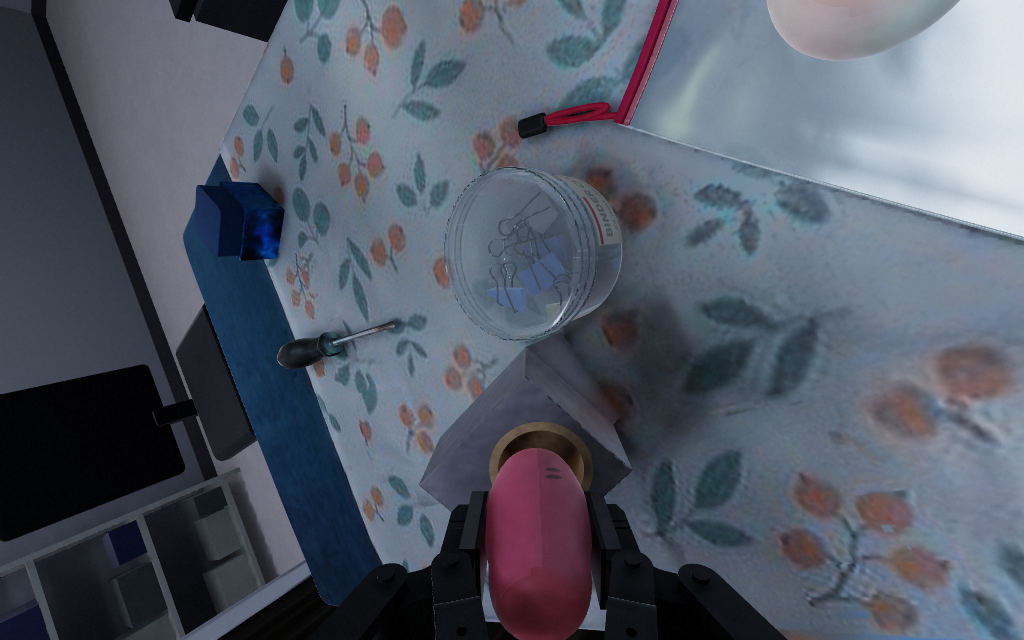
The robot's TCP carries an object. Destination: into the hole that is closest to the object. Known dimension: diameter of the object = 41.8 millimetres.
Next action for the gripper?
Shift the object 2.7 mm right and 4.2 mm away from the camera. Then slide it straight in.
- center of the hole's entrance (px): (540, 470)
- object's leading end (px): (535, 481)
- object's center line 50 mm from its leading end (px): (539, 562)
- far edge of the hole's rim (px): (542, 508)
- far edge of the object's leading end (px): (536, 514)
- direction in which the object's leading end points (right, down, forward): [0.03, -0.20, 0.98]
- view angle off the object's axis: 32 deg
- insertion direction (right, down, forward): [0.04, -0.19, 0.98]
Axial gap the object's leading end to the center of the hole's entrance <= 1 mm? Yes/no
no
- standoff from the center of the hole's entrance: 16.3 mm
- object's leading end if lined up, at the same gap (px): (541, 489)
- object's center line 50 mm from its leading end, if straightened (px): (537, 561)
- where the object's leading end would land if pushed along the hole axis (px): (535, 462)
